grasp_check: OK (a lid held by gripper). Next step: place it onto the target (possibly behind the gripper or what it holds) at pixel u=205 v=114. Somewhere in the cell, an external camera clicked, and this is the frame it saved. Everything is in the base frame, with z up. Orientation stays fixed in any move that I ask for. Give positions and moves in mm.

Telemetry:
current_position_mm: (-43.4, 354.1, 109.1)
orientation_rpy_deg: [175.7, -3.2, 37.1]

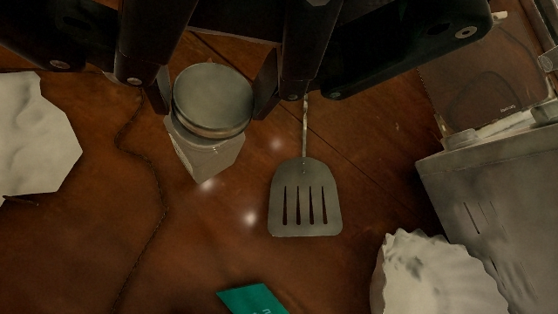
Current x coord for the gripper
-43.4 mm

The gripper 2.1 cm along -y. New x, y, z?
(-43.4, 333.1, 109.1)
